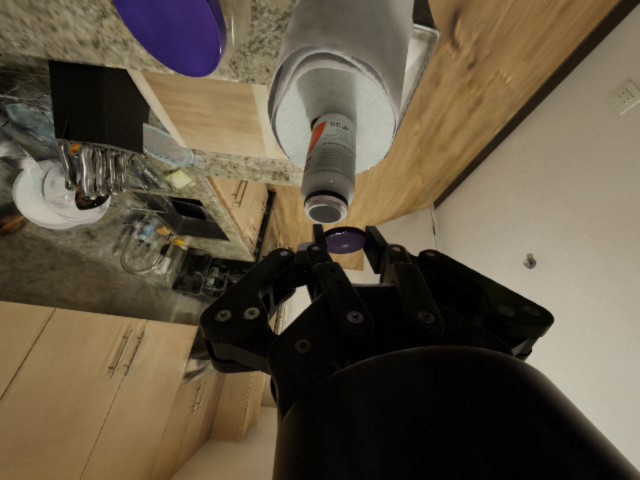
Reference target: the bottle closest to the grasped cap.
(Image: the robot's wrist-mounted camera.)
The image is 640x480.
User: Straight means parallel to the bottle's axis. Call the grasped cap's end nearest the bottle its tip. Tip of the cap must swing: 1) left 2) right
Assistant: 2
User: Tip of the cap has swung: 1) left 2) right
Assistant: 1
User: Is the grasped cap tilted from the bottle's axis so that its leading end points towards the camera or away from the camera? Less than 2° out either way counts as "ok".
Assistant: away
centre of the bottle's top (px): (325, 215)
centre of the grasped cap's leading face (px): (343, 238)
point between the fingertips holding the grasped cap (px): (343, 235)
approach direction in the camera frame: [0.10, -0.90, 0.43]
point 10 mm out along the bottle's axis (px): (323, 225)
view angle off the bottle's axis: 58°
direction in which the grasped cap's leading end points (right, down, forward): [-0.02, -0.88, 0.48]
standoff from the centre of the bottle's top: 22.3 mm
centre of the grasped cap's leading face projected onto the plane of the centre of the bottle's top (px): (344, 215)
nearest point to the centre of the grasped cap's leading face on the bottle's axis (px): (322, 238)
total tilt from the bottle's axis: 8°
